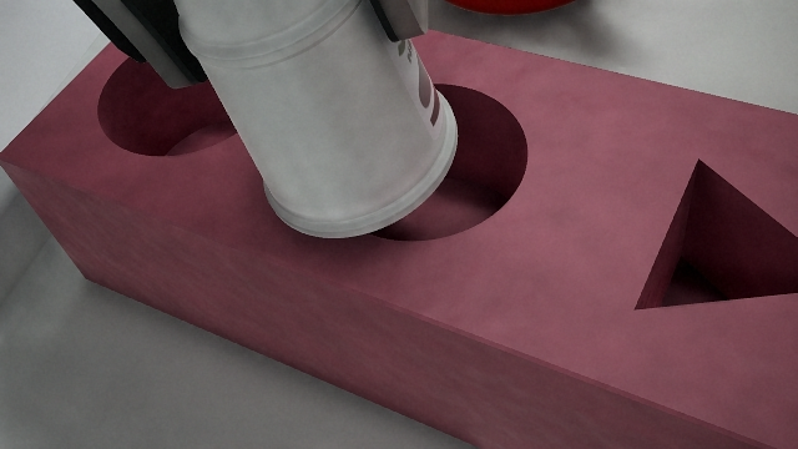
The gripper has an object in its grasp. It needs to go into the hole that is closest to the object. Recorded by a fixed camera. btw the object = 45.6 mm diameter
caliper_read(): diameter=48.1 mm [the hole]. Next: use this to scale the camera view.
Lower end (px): (360, 156)
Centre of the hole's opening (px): (421, 156)
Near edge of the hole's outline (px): (442, 237)
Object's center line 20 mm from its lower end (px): (327, 94)
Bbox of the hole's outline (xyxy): [318, 83, 527, 240]
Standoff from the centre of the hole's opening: 4.8 mm
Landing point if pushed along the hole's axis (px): (364, 170)

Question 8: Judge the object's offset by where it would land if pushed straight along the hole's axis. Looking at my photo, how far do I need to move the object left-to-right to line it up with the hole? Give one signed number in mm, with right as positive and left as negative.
+13.5 mm

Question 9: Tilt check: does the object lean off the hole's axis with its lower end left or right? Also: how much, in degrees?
10° right
